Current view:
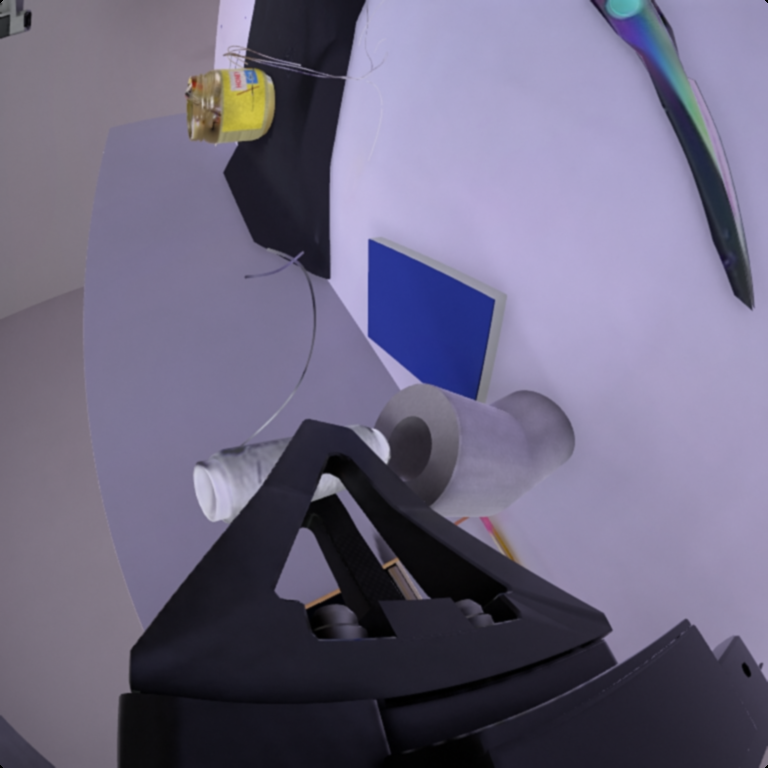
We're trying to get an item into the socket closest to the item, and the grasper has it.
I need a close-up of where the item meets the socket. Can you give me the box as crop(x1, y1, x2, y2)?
crop(90, 210, 480, 600)
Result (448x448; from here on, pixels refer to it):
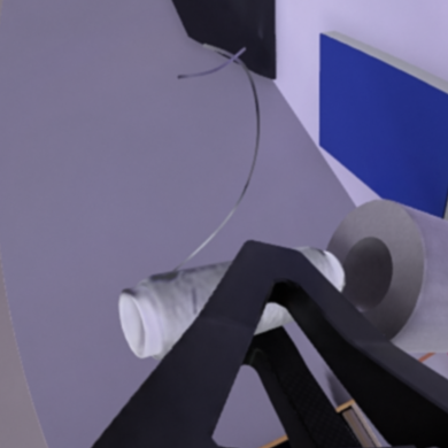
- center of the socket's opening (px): [365, 273]
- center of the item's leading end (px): [325, 275]
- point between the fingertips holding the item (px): [256, 283]
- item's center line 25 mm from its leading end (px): [256, 294]
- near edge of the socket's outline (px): [391, 278]
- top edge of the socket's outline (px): [372, 236]
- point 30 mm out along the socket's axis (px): [266, 253]
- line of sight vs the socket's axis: 49 degrees
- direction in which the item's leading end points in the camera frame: [0.65, -0.06, 0.75]
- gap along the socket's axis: 0.3 cm
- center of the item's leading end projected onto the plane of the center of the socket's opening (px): [334, 277]

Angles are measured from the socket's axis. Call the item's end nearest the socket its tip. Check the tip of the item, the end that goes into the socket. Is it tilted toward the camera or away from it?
Away from it

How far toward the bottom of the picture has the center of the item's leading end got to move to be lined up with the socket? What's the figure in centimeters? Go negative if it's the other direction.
-0.3

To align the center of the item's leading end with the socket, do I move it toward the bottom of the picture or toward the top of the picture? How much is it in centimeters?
0.3 cm up

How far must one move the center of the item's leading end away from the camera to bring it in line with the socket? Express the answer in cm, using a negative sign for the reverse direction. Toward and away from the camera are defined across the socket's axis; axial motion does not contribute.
-1.3

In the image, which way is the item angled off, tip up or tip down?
Tip up
